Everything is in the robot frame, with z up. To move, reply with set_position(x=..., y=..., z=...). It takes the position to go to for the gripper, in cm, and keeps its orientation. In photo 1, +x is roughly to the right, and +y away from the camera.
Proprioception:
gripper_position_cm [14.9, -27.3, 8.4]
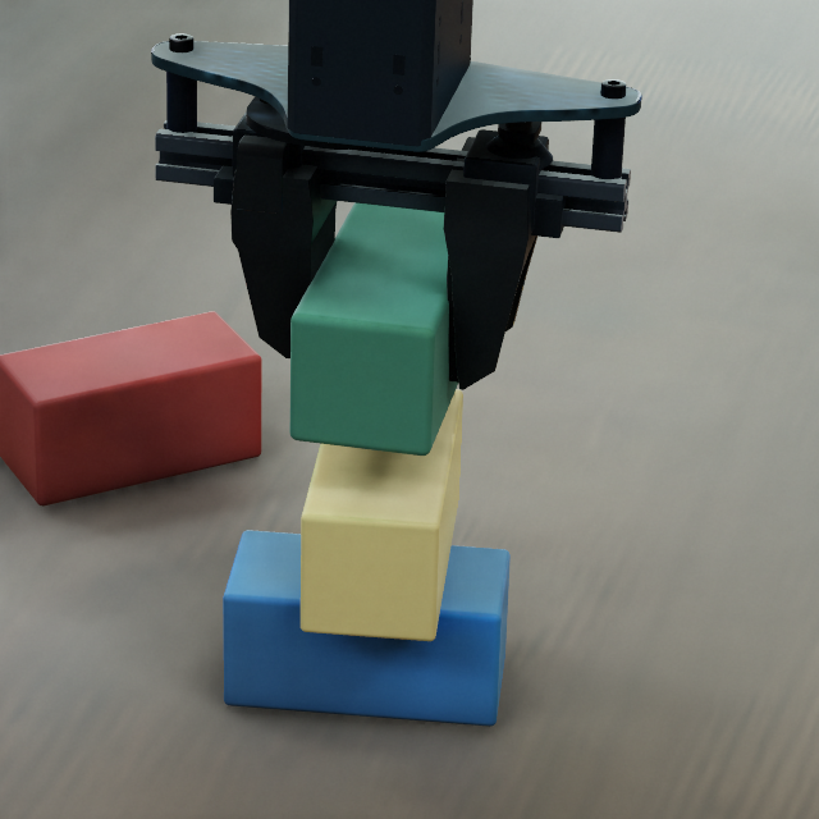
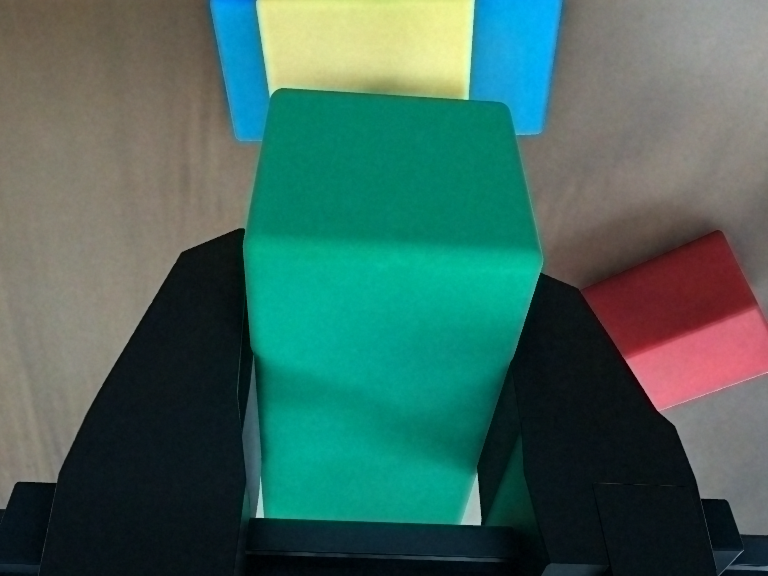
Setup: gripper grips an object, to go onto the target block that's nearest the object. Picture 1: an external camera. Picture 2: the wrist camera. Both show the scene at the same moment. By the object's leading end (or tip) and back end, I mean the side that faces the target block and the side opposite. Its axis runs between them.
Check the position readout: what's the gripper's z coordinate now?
8.4 cm

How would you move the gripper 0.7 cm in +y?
set_position(x=14.9, y=-26.6, z=8.4)
